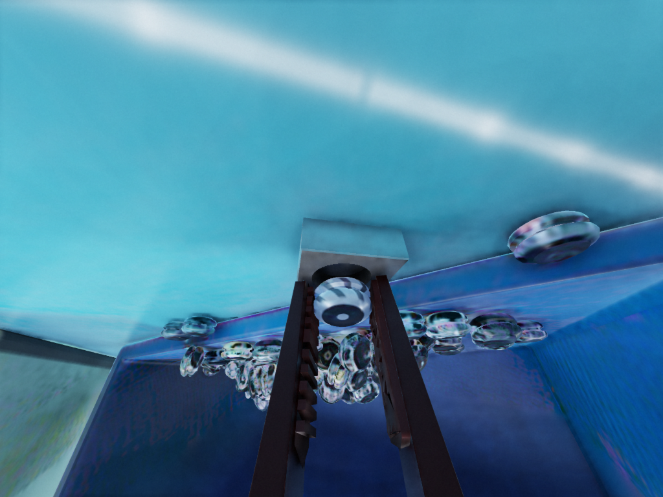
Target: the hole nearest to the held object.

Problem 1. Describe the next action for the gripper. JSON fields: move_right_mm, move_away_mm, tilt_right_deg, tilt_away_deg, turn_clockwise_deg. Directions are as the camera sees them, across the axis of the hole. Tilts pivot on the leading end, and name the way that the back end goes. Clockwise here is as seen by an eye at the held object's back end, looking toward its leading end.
{"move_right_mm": 0.3, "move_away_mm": -5.7, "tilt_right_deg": 0, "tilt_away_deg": 13, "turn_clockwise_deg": 0}
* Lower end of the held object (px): (341, 290)
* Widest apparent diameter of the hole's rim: 60 px
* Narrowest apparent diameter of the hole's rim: 27 px
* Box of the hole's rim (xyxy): [311, 263, 371, 290]
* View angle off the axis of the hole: 63.4 deg
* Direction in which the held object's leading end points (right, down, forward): [-0.01, -0.67, 0.74]
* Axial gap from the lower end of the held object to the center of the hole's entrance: 2.3 mm
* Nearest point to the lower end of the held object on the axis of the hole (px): (341, 284)
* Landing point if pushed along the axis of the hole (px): (341, 284)
